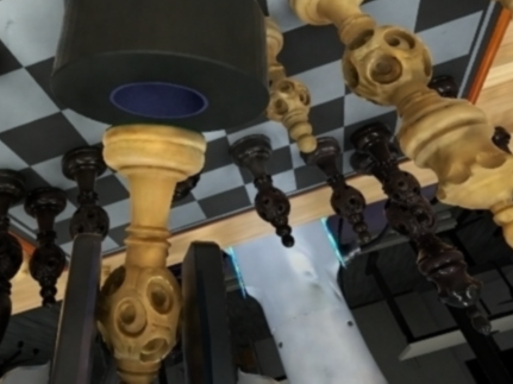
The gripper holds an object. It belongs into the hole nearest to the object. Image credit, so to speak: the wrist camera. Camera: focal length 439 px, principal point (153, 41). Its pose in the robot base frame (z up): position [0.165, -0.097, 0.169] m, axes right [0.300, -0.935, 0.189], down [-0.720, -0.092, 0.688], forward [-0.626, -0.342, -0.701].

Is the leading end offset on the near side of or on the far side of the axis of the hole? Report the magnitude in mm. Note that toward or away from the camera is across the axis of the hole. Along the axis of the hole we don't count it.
18.3 mm to the near side
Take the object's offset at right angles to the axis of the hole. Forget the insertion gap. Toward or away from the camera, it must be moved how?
Away from the camera
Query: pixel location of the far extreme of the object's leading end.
(154, 145)
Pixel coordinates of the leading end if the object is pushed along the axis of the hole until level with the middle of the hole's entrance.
(159, 80)
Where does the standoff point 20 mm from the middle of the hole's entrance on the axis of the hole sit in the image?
(153, 160)
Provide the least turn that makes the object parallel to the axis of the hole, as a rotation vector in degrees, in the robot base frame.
[-1, 3, -1]
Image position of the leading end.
(155, 135)
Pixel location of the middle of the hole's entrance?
(158, 101)
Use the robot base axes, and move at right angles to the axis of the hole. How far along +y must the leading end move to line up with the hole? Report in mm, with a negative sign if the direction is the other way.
-6.3
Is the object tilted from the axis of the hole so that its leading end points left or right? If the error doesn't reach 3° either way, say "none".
none
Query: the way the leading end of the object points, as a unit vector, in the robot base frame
[0.40, -0.13, -0.91]
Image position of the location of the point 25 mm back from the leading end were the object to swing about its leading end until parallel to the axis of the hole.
(147, 230)
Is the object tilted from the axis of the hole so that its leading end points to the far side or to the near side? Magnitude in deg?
3° to the near side
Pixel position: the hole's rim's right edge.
(204, 105)
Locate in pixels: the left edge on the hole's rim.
(113, 98)
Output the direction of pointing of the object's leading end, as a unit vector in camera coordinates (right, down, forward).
[0.07, -0.90, 0.43]
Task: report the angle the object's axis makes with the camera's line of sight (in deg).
77
